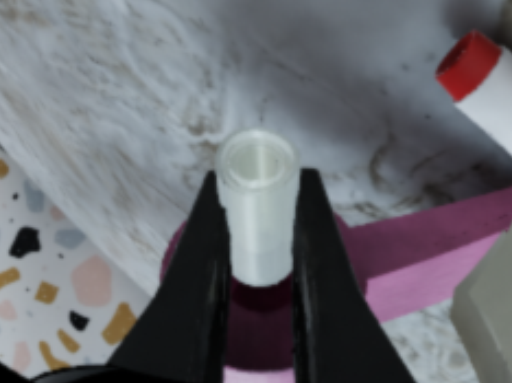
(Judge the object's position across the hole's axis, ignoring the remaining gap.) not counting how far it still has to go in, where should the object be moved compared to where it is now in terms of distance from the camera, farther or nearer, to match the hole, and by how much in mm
nearer, 1.5 mm
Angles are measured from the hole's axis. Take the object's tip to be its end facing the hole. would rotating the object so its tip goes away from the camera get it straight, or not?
yes
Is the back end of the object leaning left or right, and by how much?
Right, 2°
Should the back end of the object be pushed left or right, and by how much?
Left, 2°
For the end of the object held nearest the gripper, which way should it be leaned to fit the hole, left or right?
left
